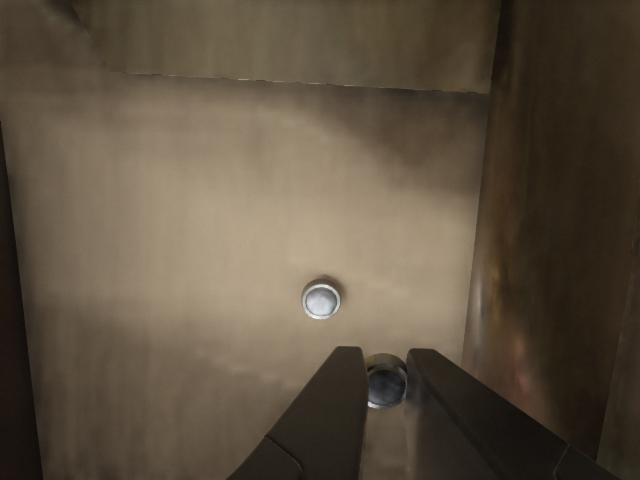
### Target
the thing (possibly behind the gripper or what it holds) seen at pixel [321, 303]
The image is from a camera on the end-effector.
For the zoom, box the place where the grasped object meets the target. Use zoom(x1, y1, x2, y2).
zoom(240, 180, 520, 460)
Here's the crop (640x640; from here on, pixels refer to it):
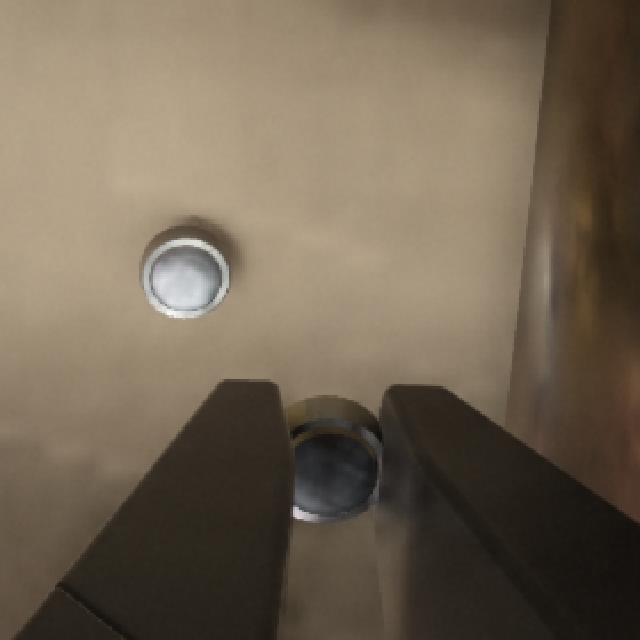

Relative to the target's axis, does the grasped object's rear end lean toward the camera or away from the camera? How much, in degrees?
away, 0.2°

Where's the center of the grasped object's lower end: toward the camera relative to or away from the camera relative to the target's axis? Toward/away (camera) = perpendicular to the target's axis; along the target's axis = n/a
toward

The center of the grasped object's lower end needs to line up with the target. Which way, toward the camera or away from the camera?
away

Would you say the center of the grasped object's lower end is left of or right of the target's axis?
right

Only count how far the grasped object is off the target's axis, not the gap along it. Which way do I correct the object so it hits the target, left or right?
left

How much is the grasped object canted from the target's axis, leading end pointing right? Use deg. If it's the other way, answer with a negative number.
+0.4

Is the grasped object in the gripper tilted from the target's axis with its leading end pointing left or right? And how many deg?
right, 0.4°
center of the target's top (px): [185, 281]
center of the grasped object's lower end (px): [324, 448]
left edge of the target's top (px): [140, 286]
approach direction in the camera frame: [-0.02, -0.32, 0.95]
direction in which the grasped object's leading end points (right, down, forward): [-0.01, -0.33, 0.94]

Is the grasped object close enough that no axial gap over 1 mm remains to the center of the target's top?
no
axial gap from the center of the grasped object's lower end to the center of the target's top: 40 mm
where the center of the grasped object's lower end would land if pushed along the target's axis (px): [280, 230]
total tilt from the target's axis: 0.5°
